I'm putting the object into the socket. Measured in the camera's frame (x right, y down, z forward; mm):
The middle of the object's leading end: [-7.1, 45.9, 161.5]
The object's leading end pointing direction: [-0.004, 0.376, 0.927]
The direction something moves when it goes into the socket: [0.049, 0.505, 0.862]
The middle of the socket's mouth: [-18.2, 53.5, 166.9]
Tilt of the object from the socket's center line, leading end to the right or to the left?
Left

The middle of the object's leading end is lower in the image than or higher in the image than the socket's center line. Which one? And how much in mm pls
Higher, 3.8 mm

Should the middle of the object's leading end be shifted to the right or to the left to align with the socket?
Left

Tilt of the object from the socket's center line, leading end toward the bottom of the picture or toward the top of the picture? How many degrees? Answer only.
Up, 8.3°
